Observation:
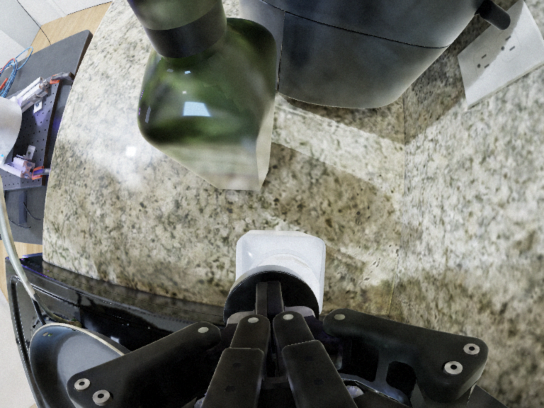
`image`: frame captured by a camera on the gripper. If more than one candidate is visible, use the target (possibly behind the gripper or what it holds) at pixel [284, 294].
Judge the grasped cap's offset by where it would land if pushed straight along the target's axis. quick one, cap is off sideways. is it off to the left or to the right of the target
to the left
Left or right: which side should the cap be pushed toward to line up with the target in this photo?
right
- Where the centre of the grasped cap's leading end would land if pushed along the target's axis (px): (269, 301)
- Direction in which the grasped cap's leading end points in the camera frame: [-0.06, 0.06, 1.00]
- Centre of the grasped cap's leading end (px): (270, 306)
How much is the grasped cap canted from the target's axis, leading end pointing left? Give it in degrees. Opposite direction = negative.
1
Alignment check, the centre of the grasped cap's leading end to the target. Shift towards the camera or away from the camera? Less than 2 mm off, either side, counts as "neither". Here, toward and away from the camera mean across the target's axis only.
Towards
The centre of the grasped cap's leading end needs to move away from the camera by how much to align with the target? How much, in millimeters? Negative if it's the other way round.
-3
